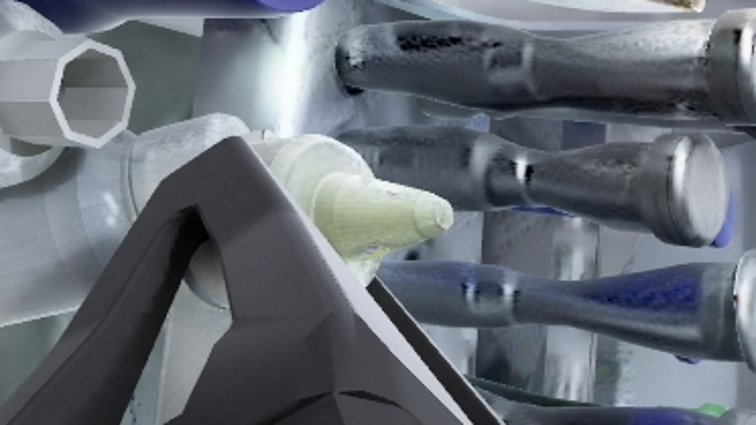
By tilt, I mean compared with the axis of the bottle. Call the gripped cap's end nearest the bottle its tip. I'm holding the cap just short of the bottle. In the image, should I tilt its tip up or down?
Up
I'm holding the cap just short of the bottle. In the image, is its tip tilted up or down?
Down
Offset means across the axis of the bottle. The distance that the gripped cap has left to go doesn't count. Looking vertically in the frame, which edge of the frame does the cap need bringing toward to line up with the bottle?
The top edge
